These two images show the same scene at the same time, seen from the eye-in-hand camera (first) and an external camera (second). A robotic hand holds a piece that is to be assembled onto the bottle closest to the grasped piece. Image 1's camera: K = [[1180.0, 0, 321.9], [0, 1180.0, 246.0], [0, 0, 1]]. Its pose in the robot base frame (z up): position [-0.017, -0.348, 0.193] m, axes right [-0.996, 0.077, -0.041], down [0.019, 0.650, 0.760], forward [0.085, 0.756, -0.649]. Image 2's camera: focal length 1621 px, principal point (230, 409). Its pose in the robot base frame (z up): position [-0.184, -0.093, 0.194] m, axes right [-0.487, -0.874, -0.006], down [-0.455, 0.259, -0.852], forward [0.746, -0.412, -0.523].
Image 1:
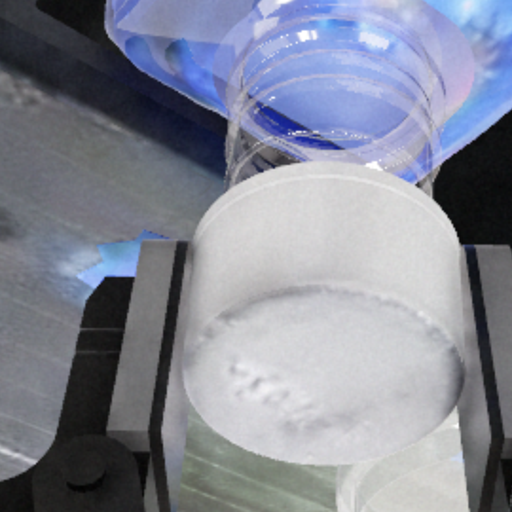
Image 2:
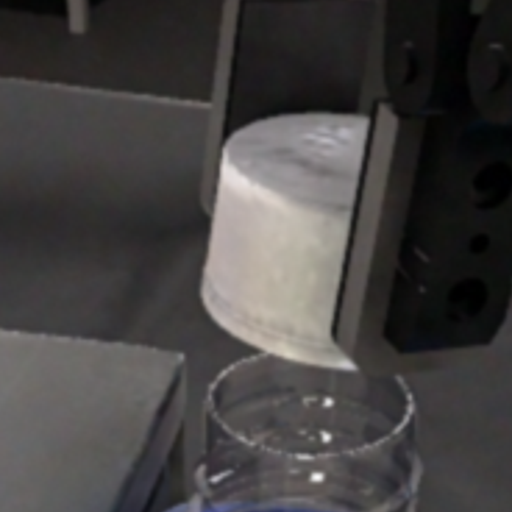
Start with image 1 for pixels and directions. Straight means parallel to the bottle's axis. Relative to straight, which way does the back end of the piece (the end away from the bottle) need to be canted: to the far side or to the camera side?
Far side

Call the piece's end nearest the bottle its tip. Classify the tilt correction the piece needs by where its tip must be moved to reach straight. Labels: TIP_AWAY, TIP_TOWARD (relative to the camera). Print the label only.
TIP_TOWARD

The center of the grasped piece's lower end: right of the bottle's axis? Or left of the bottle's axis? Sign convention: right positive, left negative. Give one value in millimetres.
+0.2

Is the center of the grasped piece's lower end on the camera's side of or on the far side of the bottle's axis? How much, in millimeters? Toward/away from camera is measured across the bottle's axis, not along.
camera's side, 3.8 mm

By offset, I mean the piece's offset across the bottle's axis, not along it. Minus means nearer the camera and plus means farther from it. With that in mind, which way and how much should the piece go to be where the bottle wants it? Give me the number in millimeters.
+3.8 mm
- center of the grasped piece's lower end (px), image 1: (325, 264)
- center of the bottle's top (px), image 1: (327, 204)
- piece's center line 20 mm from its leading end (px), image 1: (323, 365)
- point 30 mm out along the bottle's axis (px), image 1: (319, 356)
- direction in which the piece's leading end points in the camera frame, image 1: [0.02, -0.69, 0.72]
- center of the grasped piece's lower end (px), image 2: (336, 304)
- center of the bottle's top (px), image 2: (310, 398)
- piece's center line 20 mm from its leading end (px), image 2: (353, 181)
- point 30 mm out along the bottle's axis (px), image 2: (314, 222)
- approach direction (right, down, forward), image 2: [0.01, 0.85, 0.52]
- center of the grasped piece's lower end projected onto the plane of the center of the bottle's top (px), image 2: (333, 394)
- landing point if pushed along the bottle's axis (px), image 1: (329, 188)

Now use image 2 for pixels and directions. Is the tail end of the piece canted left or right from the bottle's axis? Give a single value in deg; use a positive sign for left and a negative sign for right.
-5.8

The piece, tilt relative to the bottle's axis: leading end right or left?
left
